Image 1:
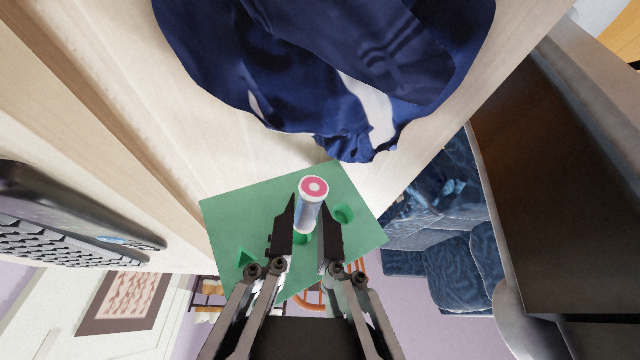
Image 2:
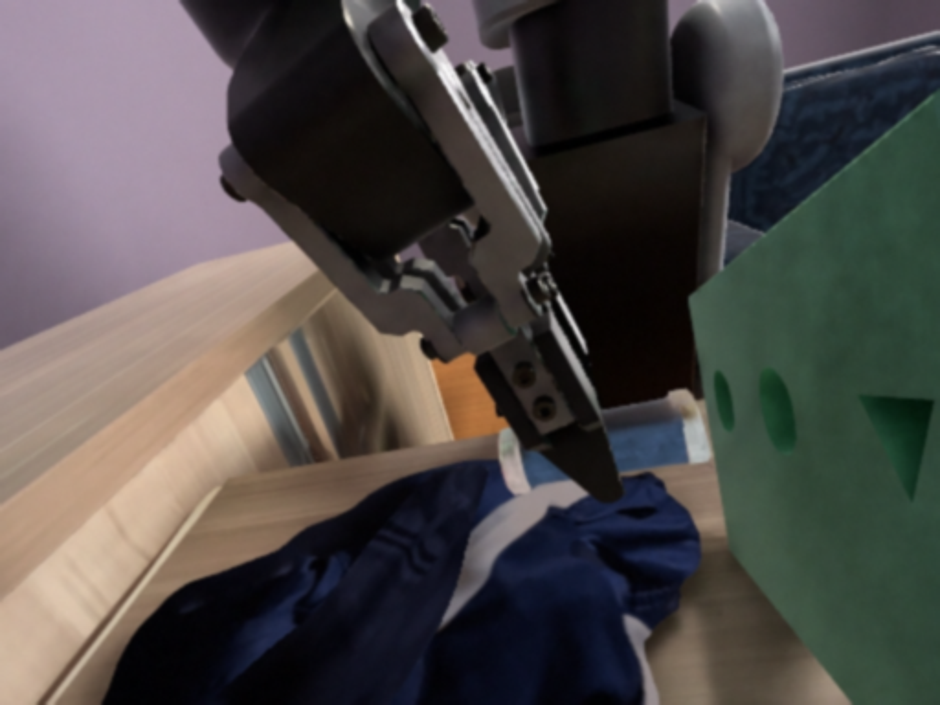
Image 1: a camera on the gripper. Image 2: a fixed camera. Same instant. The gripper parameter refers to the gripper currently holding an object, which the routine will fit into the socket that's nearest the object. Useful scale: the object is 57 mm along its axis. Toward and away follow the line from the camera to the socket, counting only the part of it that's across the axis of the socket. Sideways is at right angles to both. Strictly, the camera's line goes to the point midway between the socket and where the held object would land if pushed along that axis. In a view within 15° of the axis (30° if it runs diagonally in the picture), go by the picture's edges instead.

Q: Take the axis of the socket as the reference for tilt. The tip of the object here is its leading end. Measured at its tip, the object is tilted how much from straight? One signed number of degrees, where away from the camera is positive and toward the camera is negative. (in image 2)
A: -4°
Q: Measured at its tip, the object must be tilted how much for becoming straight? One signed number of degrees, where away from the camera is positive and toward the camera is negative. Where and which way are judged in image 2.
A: +4°
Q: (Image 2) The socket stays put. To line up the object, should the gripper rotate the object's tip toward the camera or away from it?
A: Rotate the tip 4° away from the camera.
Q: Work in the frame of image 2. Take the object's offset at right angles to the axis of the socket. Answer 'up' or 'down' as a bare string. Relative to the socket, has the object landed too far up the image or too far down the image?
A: down
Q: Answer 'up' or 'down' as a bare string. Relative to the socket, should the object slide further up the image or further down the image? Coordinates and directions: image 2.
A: up
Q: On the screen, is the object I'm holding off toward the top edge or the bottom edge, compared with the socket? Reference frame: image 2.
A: bottom
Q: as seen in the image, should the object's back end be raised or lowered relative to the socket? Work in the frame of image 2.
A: it should be raised.
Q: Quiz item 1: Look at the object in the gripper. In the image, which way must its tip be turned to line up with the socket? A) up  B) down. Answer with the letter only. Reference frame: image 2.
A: B
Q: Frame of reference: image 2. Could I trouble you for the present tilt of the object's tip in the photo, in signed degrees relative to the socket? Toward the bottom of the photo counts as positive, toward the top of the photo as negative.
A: -6°
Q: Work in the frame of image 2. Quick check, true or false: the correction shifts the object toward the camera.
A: True
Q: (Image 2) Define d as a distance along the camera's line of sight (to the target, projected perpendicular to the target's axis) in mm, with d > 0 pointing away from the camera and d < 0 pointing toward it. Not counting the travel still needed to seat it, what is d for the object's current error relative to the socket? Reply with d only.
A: 2
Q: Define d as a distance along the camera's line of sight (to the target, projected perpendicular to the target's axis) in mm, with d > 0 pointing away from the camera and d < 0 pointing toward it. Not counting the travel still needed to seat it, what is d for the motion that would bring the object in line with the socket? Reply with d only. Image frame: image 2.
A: -2
